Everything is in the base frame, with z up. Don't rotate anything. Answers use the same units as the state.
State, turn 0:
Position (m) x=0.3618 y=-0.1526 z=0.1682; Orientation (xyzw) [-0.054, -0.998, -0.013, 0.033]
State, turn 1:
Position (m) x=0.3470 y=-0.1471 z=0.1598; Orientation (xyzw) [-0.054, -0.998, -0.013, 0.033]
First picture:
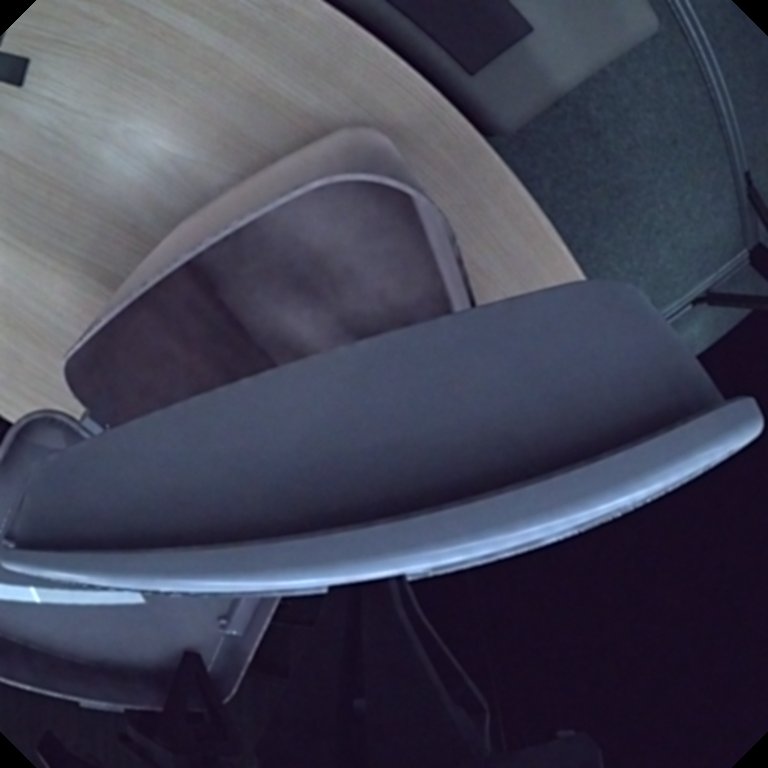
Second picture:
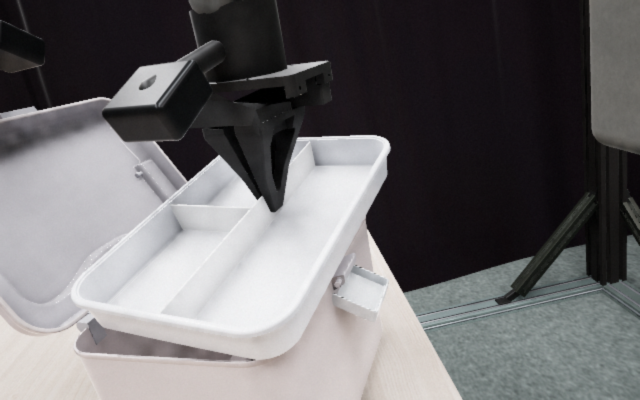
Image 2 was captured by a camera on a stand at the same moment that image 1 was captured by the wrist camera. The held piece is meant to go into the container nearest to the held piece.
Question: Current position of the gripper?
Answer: x=0.3470 y=-0.1471 z=0.1598
